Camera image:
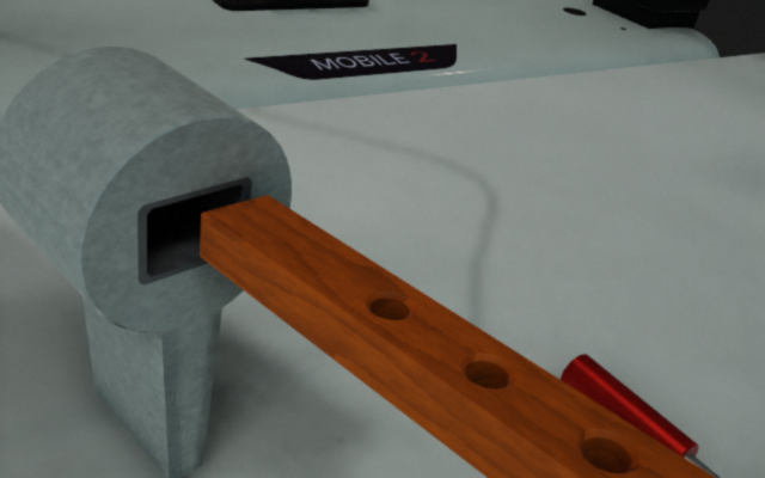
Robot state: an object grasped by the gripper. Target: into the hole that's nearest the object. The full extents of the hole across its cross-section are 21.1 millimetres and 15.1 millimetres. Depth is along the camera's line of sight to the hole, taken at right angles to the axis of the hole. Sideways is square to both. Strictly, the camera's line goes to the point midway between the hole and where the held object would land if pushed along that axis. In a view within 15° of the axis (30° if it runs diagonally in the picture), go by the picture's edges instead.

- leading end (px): (233, 224)

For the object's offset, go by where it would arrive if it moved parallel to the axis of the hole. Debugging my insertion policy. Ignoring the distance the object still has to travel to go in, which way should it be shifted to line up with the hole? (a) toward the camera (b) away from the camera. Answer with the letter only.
a
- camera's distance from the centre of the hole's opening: 15.4 cm
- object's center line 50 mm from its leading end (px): (422, 355)
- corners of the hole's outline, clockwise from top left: (146, 210), (244, 183), (239, 247), (147, 278)
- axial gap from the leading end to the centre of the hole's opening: 3.6 mm
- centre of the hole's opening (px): (196, 230)
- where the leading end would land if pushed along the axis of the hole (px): (222, 216)

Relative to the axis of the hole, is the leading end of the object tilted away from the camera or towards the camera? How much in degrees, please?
away, 2°

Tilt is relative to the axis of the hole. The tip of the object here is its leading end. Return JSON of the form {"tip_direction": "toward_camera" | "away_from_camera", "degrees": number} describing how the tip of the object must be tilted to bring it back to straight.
{"tip_direction": "toward_camera", "degrees": 2}

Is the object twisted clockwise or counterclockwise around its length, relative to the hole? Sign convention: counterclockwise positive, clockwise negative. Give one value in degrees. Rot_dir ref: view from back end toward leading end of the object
-2
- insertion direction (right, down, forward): [-0.69, -0.48, 0.55]
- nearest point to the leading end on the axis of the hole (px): (207, 239)
